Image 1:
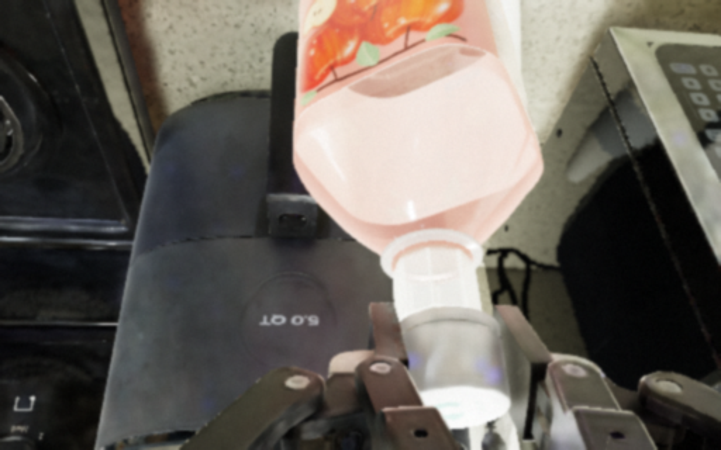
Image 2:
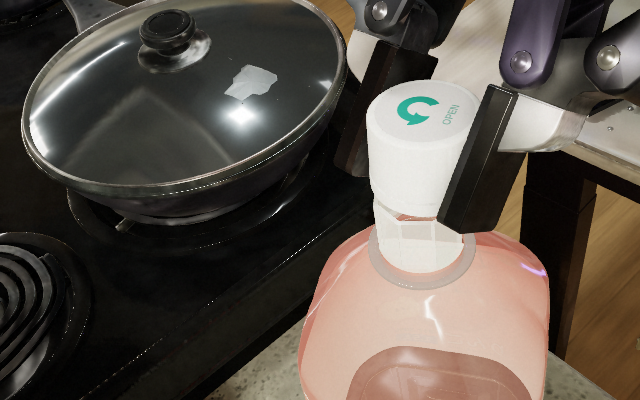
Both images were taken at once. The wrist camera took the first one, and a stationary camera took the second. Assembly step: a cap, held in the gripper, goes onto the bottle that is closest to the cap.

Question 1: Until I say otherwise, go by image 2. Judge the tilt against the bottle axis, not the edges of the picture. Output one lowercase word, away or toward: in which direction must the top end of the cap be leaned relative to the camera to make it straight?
toward
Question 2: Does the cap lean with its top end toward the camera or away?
away
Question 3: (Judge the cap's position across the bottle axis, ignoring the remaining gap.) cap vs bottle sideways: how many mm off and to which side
2.6 mm, right
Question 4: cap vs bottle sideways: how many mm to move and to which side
2.6 mm, left
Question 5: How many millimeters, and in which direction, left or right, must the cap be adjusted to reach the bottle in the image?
2.6 mm, left
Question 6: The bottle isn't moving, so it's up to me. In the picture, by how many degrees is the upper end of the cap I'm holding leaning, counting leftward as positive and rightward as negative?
-1.8°
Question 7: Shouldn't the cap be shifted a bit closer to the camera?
Yes
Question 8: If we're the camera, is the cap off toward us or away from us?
away from us
